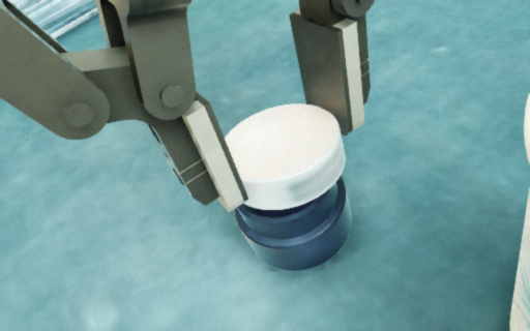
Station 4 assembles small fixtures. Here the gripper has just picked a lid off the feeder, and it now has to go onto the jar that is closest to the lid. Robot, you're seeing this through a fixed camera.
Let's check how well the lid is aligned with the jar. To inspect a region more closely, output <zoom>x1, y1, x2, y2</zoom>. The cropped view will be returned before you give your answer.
<zoom>170, 70, 410, 310</zoom>
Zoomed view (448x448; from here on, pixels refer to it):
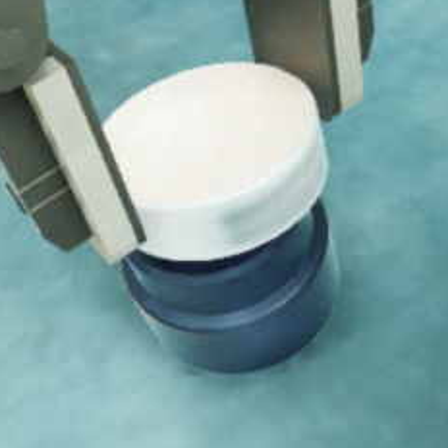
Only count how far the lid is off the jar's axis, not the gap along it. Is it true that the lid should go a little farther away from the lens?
No
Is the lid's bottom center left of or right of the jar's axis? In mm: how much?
Right, 3.1 mm
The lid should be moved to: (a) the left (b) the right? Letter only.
a
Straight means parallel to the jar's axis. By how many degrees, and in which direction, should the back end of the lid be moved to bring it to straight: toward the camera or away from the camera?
9°, toward the camera
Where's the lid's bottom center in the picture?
(216, 179)
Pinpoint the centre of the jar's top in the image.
(206, 200)
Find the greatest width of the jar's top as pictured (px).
195 px
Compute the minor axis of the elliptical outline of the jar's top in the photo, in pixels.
148 px
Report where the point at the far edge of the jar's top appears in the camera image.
(181, 136)
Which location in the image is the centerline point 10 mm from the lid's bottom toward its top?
(202, 136)
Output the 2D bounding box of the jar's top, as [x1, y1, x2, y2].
[114, 129, 303, 283]
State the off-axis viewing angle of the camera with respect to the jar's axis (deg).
41°
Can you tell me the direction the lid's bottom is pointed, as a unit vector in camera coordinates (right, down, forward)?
[0.27, 0.74, 0.61]
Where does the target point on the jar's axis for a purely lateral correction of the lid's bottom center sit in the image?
(201, 188)
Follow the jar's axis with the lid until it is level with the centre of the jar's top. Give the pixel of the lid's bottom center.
(221, 191)
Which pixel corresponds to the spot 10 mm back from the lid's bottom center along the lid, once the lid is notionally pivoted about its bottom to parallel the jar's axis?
(202, 142)
